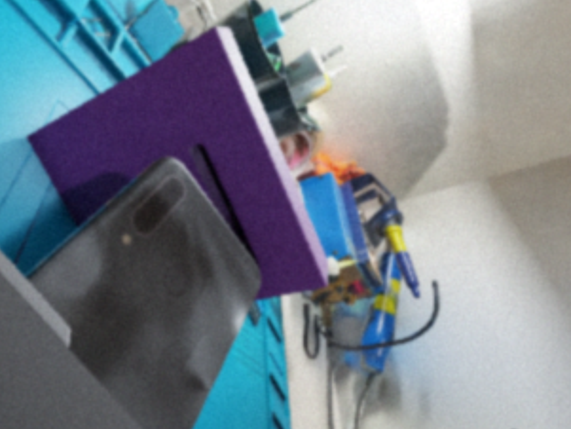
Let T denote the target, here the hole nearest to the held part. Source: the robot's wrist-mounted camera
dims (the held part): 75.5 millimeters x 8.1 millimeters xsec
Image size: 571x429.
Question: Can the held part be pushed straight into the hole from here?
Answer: No. Swing the held part's rear end 9.2° right and 13.4° up in the image, pivoting on its leading end. Turn it 8.2° clockwise, as seen from its rear end. Move the held part 2 mm left and 8 mm down in the image. Then slide it straight in.
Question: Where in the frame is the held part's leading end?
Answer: (216, 216)
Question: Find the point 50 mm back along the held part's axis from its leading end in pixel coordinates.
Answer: (158, 297)
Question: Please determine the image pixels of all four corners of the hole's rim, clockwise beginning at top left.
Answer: (187, 148), (202, 141), (261, 270), (247, 273)
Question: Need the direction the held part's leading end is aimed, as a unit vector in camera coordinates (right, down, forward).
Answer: [0.47, -0.54, 0.70]
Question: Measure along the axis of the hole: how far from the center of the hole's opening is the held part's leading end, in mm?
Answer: 24 mm
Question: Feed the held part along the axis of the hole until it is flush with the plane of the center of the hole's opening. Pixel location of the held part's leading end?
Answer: (229, 197)
